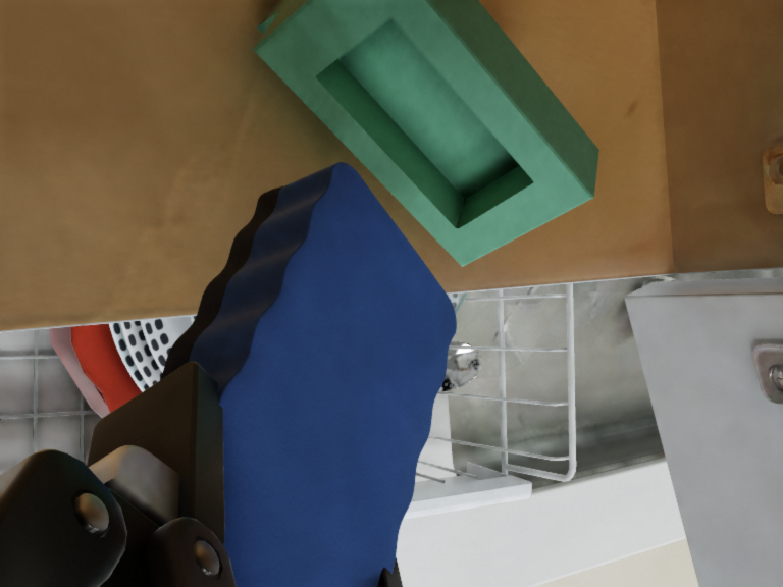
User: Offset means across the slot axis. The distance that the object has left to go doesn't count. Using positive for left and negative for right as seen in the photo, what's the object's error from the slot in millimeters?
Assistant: +3.0 mm

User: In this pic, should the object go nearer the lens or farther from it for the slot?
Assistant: Nearer

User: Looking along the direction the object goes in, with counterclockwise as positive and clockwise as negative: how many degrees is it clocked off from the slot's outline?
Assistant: -10°

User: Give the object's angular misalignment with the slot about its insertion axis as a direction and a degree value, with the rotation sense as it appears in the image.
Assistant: clockwise 10 deg
